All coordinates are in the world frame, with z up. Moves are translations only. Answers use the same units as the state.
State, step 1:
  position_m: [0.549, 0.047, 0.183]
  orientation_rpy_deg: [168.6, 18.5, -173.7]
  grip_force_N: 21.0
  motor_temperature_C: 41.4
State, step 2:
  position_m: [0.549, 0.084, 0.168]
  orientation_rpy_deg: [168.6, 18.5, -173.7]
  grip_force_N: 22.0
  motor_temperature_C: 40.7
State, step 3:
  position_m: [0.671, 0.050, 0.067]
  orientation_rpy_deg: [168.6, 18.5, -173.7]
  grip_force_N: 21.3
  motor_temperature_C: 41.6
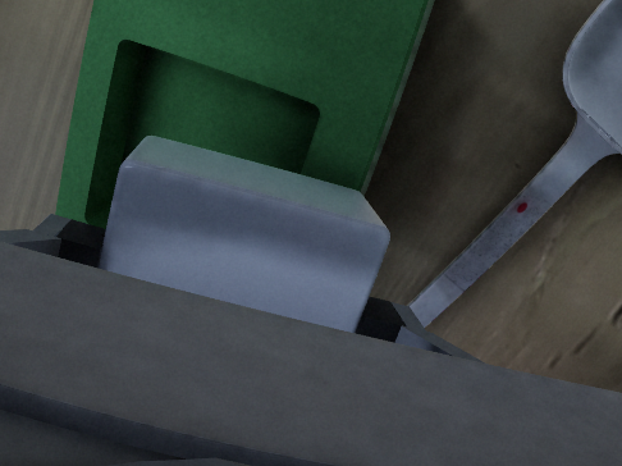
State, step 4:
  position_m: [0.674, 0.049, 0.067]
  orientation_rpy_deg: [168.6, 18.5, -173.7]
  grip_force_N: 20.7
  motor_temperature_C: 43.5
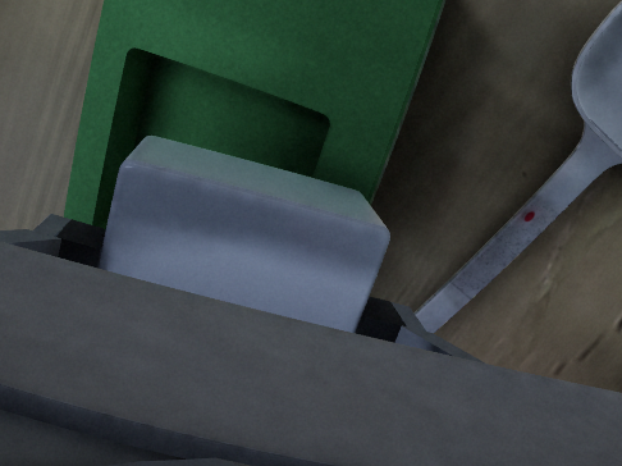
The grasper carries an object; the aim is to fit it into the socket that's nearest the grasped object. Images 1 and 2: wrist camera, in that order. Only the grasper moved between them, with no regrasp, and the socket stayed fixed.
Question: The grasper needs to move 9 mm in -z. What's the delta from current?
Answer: [0.000, 0.000, -0.009]
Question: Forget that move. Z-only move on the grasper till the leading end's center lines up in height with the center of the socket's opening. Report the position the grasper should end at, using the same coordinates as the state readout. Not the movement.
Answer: [0.674, 0.049, 0.054]
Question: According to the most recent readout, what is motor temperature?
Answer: 43.5 C
